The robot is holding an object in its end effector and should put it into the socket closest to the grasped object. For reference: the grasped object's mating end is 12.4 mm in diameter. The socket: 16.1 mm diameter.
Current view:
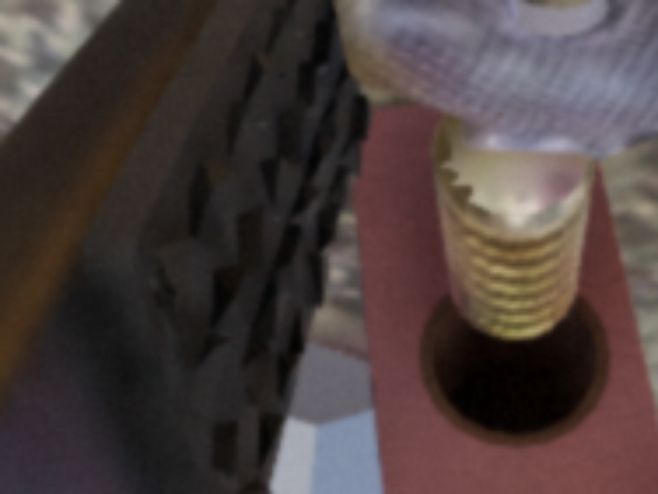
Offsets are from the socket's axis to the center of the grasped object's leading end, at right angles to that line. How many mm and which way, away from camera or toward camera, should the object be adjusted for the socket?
6.4 mm toward the camera.
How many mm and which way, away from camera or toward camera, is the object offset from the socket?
6.4 mm away from the camera.
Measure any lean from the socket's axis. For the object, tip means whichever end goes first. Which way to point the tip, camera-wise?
Toward the camera.
